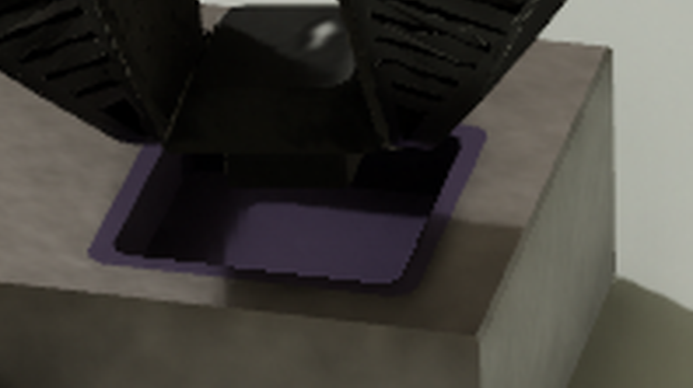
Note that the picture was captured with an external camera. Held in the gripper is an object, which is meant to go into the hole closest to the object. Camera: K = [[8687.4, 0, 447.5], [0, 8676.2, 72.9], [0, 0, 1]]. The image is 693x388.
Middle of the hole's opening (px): (289, 193)
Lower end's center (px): (301, 157)
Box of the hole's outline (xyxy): [108, 105, 467, 285]
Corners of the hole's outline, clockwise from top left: (186, 105), (467, 135), (396, 285), (108, 253)
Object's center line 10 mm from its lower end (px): (286, 47)
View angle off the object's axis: 62°
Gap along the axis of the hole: 5.5 mm
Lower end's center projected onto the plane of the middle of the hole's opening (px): (303, 215)
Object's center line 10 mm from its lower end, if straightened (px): (297, 49)
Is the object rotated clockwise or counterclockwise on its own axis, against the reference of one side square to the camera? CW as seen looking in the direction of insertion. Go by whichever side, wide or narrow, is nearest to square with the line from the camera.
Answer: Clockwise
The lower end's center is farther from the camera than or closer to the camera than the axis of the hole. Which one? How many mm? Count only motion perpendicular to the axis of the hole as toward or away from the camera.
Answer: Closer, 3.5 mm
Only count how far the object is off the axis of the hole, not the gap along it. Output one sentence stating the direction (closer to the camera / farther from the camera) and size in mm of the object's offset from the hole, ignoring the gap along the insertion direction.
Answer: The object is 3.5 mm closer to the camera.
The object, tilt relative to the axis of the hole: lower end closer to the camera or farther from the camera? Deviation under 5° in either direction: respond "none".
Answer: none
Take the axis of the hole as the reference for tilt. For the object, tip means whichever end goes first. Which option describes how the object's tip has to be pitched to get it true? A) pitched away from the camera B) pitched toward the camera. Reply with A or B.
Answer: A
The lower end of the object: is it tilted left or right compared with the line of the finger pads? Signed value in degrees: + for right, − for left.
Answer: 1
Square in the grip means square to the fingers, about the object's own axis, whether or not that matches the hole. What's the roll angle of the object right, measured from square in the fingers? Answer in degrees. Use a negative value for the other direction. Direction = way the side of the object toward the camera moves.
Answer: 0
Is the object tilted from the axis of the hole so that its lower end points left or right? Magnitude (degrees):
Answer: Right, 5°
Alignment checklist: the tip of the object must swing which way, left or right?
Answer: left
